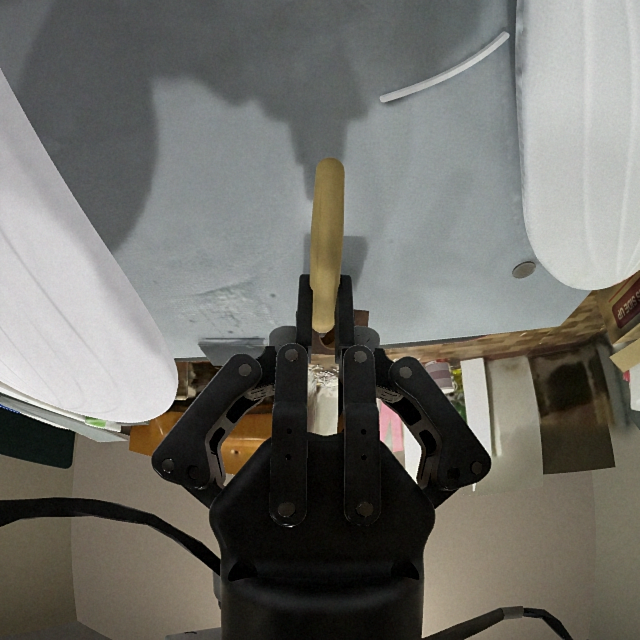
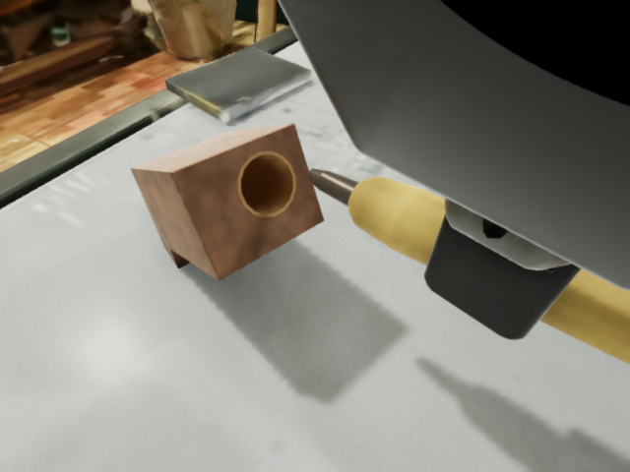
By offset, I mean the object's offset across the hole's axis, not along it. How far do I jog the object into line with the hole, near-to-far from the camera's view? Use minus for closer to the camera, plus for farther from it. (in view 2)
-7.9 mm

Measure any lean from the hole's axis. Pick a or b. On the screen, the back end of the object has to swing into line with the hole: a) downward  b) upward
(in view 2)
b

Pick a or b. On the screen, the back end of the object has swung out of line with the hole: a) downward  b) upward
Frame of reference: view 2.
a

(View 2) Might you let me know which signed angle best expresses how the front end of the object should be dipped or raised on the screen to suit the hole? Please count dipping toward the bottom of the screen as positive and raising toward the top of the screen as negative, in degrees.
+17°

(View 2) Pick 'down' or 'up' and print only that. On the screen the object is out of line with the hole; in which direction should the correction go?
down

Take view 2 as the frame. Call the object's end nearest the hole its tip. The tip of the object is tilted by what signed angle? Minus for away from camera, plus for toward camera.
+18°

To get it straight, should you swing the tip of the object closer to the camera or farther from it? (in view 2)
farther

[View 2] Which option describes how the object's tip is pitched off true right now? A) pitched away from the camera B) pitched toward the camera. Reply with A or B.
B
